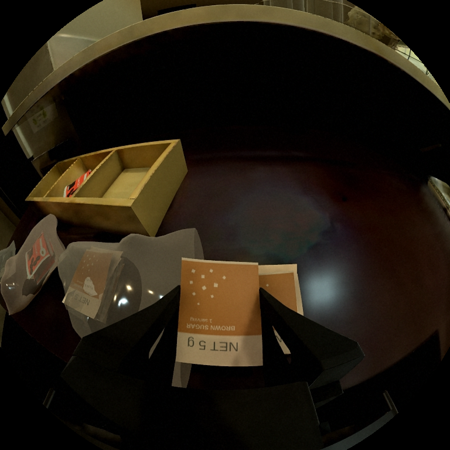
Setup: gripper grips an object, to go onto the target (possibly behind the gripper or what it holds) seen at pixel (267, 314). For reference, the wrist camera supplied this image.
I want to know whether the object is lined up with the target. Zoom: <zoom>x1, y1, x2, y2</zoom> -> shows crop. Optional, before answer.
<zoom>90, 180, 320, 410</zoom>
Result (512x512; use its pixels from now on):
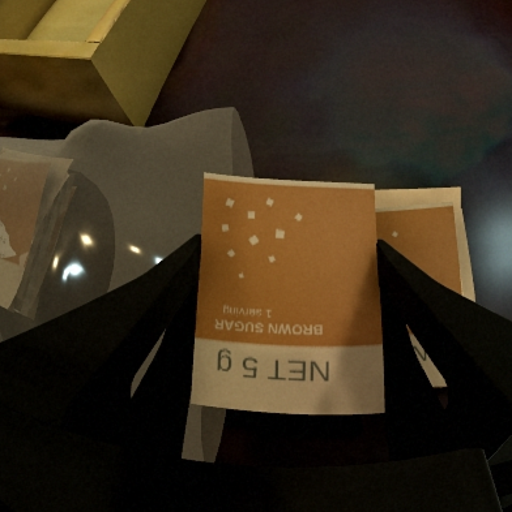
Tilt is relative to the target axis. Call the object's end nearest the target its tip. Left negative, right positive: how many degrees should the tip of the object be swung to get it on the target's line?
4.7°
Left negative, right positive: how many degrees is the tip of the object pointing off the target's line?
-4.7°
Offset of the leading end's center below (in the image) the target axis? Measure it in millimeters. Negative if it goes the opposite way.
+0.4
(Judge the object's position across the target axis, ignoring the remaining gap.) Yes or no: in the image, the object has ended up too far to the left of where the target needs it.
Yes
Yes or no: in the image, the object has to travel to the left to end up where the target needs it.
No
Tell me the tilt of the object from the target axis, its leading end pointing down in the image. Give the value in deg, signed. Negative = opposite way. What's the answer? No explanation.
-3.6
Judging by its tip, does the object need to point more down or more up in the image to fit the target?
down
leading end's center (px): (300, 296)
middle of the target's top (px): (394, 300)
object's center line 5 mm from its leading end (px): (300, 294)
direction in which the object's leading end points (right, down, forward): [-0.02, 0.56, 0.83]
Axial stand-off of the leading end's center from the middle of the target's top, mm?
Unclear when looking along the axis: roughly 10 to 24 mm. A look from the side would settle it.
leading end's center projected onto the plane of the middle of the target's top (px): (304, 306)
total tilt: 6.0 degrees
